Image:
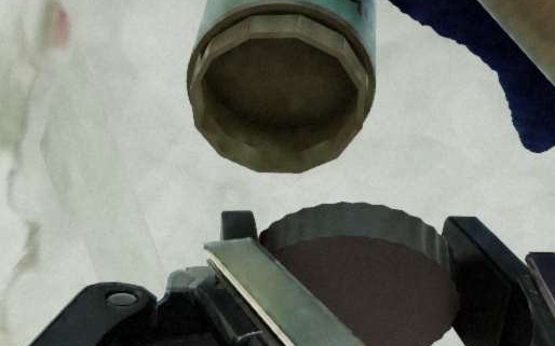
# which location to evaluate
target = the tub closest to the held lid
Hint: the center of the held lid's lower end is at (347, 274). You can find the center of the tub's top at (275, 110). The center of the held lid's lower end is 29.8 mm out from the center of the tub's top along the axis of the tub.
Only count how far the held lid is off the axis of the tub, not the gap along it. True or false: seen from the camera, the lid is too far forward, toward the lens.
False
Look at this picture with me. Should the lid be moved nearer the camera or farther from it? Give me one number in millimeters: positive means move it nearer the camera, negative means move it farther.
+23.8 mm
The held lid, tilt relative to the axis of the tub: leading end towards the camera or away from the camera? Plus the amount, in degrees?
0 deg
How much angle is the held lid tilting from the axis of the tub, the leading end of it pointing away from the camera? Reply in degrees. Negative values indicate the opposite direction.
0
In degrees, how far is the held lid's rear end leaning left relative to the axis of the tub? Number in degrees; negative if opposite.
0
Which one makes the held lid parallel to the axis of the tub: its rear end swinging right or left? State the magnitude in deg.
0 deg
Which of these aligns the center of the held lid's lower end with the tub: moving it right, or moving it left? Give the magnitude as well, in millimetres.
20.4 mm left
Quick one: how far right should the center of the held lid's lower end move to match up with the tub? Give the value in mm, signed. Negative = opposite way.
-20.4
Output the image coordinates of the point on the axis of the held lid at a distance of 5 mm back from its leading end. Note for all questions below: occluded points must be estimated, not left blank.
(347, 290)
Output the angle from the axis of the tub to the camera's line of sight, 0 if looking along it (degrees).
38
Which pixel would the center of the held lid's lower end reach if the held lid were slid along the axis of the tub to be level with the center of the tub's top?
(351, 187)
